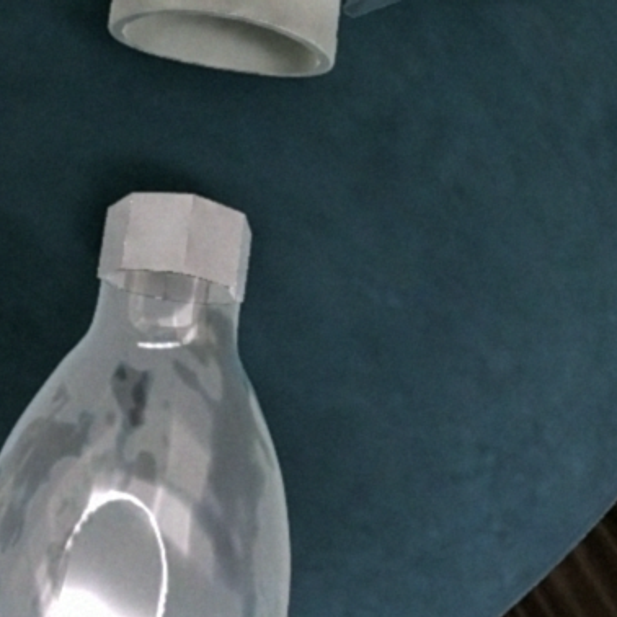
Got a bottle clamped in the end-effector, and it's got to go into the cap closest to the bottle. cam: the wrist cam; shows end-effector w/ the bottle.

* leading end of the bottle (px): (181, 219)
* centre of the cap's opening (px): (220, 45)
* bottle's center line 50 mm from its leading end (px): (141, 481)
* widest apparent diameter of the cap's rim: 198 px
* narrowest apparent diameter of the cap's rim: 49 px
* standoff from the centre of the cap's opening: 30.0 mm
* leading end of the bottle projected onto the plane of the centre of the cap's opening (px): (204, 68)
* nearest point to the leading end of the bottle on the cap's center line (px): (192, 228)
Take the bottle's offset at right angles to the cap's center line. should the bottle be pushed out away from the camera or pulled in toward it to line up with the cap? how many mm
pulled in toward the camera, 17.4 mm
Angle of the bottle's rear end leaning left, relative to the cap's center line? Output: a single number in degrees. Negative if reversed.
-1
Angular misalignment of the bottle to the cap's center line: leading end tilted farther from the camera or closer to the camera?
farther
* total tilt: 23°
